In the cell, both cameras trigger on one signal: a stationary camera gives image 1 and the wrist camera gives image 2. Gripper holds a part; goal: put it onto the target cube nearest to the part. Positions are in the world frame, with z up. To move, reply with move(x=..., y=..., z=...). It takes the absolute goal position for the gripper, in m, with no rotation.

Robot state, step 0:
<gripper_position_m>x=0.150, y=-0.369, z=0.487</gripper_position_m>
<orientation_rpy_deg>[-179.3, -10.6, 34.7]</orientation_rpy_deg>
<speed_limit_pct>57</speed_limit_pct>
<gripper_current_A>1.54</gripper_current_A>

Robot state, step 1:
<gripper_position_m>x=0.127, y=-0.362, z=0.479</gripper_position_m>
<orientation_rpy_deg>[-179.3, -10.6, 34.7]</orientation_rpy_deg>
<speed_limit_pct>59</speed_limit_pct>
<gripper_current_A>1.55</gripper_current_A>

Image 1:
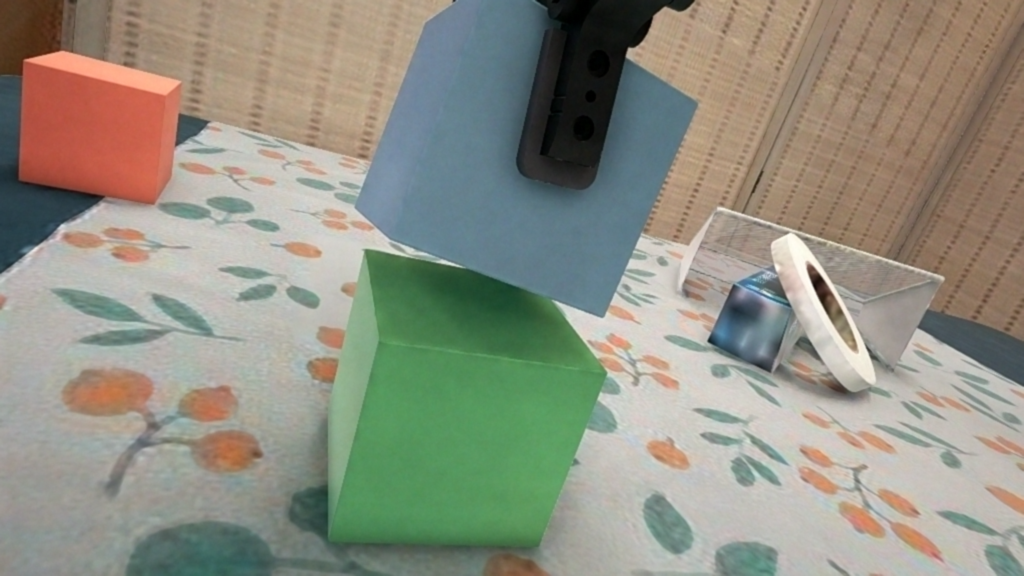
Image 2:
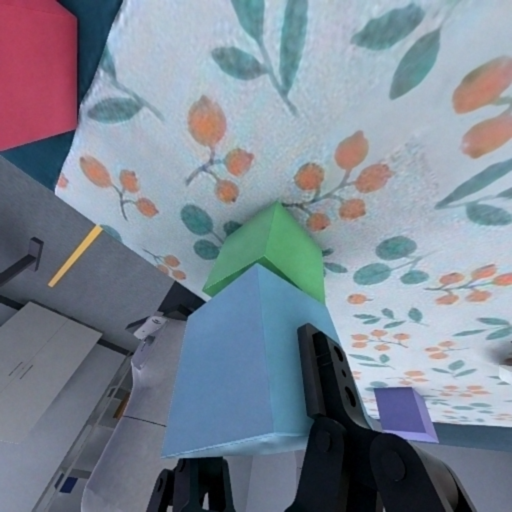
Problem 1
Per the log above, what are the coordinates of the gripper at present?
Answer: x=0.127, y=-0.362, z=0.479

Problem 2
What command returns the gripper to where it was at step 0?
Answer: move(x=0.150, y=-0.369, z=0.487)
